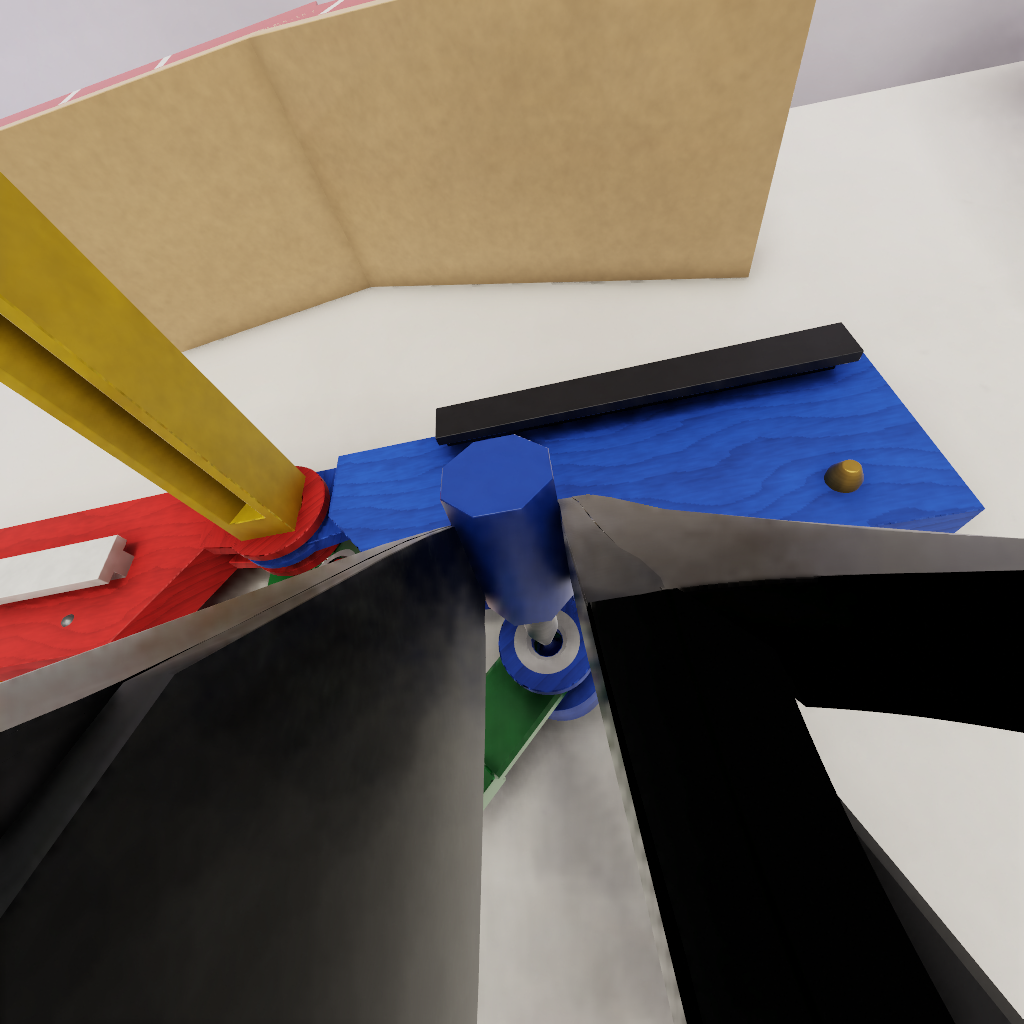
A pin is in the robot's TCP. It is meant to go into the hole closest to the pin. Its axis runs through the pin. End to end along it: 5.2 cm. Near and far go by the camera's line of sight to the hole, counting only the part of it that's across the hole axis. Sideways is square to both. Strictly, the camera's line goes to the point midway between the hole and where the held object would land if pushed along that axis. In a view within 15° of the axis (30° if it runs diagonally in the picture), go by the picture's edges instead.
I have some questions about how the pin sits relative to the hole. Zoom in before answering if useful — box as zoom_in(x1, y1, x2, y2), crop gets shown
zoom_in(490, 560, 660, 730)
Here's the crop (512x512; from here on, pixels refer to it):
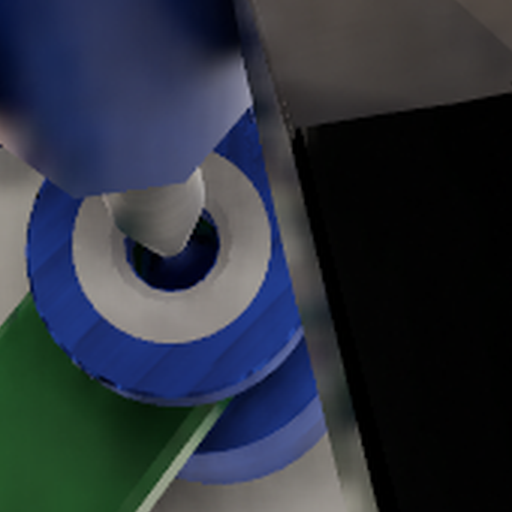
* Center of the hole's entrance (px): [170, 239]
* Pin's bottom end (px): [169, 242]
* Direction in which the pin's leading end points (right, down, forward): [0.19, 0.66, 0.72]
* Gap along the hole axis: 6.8 mm
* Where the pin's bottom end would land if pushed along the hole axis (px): [181, 266]
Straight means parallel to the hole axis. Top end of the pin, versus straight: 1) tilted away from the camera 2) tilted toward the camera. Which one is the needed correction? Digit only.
2
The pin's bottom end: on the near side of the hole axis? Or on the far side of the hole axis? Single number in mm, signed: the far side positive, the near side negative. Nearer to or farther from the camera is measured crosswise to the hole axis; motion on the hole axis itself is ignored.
-2.3
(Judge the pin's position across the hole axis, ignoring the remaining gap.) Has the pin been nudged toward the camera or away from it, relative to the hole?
Toward it
